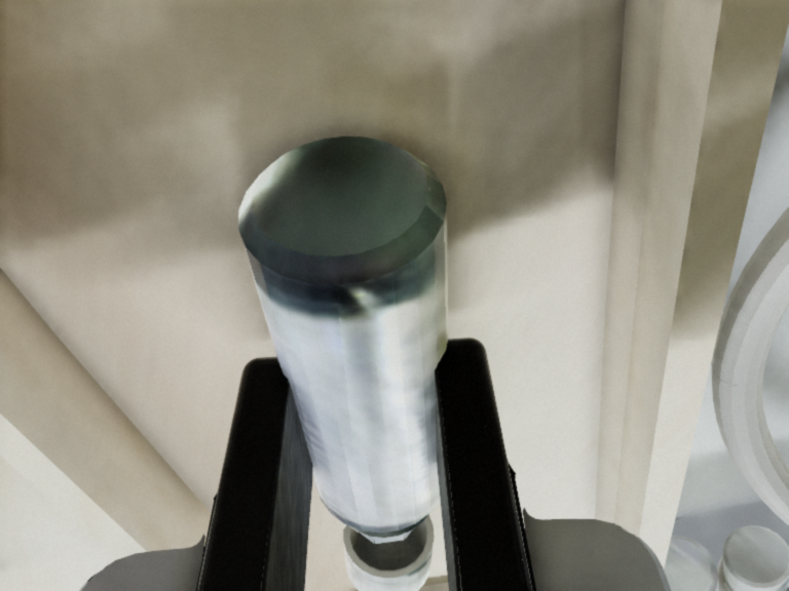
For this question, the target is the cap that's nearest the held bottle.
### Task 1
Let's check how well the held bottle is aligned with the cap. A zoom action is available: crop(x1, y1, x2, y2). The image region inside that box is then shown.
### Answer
crop(230, 261, 560, 591)
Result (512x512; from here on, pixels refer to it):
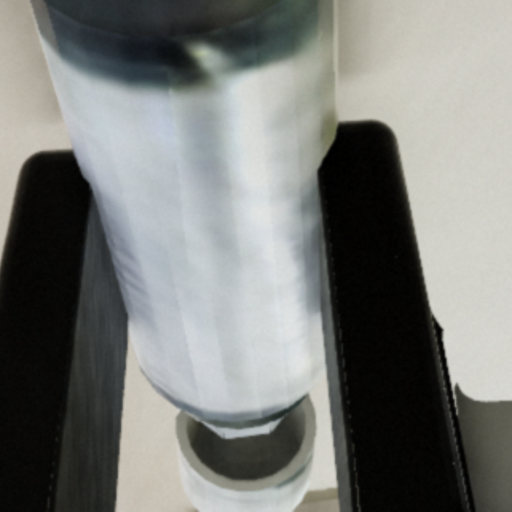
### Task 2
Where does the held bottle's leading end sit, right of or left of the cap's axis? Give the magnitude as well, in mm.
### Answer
Left, 0.5 mm
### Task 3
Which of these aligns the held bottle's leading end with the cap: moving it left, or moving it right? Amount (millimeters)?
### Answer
Right, 0.5 mm
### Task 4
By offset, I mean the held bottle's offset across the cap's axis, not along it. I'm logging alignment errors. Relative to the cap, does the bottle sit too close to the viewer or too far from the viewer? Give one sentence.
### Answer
It sits too close to the viewer.
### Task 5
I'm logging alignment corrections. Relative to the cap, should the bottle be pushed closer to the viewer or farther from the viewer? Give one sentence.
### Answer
It should be pushed farther from the viewer.
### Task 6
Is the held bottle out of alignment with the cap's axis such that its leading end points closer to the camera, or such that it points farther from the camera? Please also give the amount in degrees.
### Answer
Farther, 1.4 deg
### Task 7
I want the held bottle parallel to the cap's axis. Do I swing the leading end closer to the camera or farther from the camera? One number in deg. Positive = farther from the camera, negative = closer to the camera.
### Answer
-1.4
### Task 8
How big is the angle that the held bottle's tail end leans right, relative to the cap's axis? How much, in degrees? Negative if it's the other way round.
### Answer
-4.0
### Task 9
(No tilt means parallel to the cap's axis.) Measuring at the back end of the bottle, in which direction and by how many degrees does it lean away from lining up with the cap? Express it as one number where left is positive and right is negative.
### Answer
+4.0°
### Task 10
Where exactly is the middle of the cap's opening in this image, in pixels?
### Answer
(245, 422)
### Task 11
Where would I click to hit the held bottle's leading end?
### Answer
(241, 383)
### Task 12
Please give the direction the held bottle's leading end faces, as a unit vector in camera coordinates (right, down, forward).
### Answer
[0.06, 0.65, 0.76]
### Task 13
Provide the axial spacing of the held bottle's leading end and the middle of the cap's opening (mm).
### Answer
15.2 mm
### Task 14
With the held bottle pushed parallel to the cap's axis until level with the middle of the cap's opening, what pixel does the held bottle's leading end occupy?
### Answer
(241, 439)
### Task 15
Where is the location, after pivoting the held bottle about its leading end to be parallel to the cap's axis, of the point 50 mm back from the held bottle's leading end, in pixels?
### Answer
(241, 105)
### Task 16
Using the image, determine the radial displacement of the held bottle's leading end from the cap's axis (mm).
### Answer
2.3 mm
